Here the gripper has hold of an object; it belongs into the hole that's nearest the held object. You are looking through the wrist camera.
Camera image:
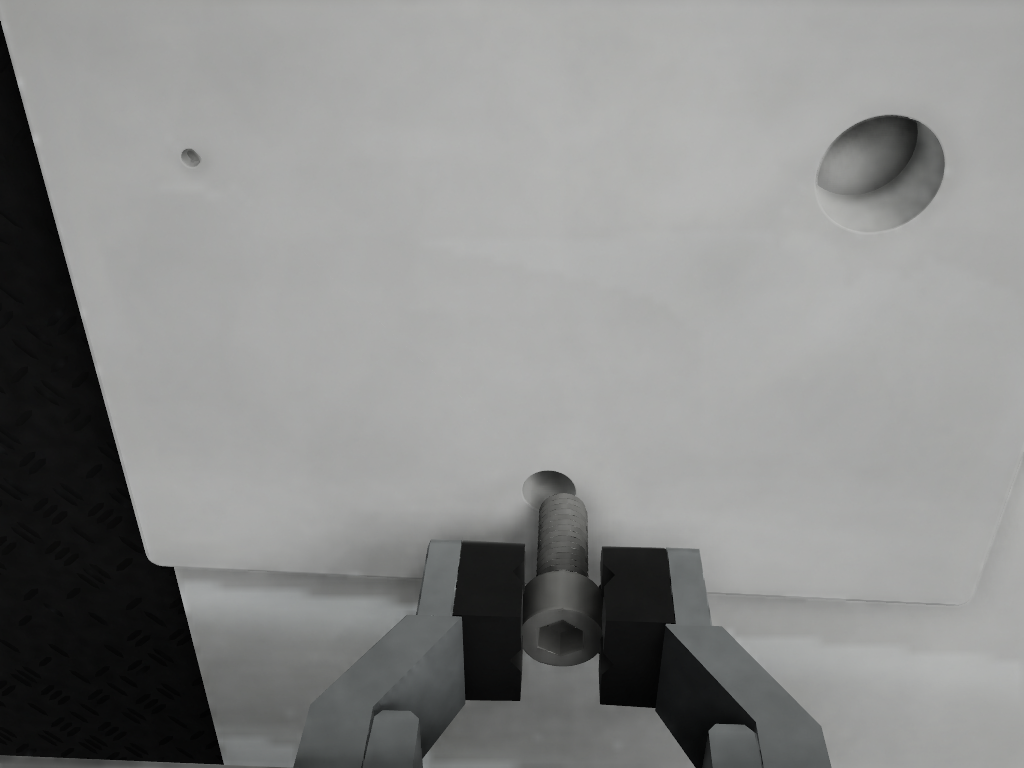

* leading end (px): (563, 511)
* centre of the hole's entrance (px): (548, 492)
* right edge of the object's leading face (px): (587, 512)
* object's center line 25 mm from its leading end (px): (561, 622)
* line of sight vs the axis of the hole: 40°
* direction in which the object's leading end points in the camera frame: [0.05, -0.57, 0.82]
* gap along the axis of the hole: 1.4 mm
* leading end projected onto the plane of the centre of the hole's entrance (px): (563, 506)

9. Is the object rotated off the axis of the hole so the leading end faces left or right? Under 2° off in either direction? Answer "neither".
neither

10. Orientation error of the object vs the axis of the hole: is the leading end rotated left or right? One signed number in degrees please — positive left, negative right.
1

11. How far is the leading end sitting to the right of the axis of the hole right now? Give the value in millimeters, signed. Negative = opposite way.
2.7

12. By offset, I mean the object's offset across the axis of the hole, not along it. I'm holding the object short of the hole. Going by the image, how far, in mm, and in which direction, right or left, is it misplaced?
2.7 mm, right

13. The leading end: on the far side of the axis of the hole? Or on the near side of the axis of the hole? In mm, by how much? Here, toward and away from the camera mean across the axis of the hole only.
far side, 3.0 mm

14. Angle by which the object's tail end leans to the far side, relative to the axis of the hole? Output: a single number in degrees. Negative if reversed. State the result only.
1
